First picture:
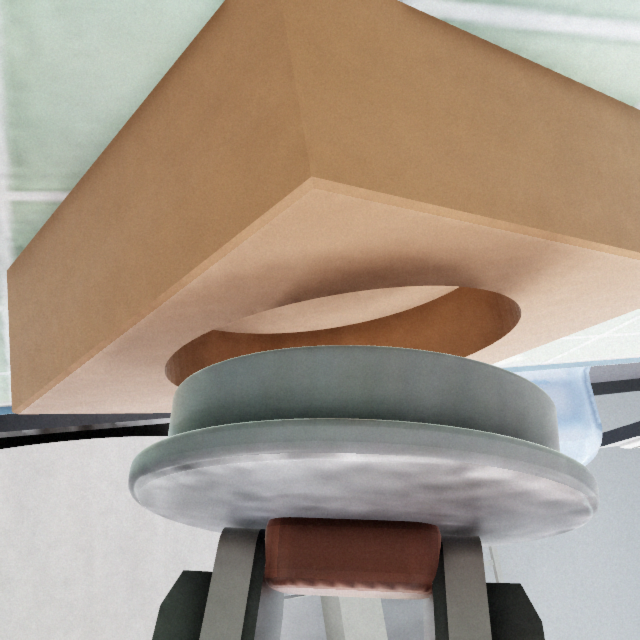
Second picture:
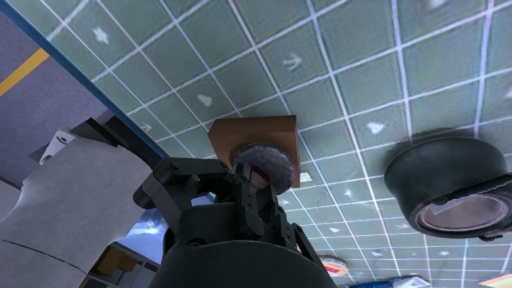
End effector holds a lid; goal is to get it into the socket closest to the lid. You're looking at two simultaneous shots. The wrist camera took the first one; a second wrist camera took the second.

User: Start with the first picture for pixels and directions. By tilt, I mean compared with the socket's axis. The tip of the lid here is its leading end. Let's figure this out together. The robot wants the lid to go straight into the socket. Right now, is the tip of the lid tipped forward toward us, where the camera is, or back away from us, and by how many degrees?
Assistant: Back away from us, 8 degrees.
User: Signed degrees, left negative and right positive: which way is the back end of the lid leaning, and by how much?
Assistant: -11°
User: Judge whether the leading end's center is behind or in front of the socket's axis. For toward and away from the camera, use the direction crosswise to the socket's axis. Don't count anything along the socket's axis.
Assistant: In front
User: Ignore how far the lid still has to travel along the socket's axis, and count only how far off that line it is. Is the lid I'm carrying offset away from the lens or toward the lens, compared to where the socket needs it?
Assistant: It's offset toward the lens.
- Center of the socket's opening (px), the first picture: (343, 352)
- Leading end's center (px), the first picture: (361, 416)
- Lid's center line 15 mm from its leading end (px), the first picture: (358, 526)
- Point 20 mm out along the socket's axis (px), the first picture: (363, 468)
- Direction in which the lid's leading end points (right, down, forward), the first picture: [0.05, -0.91, 0.42]
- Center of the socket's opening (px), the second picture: (255, 162)
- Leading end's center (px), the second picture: (265, 164)
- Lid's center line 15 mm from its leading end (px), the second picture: (262, 173)
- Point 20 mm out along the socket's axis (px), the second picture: (251, 176)
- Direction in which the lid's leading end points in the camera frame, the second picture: [0.25, -0.48, 0.84]
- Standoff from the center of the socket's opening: 15.4 mm
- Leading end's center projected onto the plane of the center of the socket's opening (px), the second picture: (267, 153)
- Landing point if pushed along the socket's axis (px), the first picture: (343, 312)
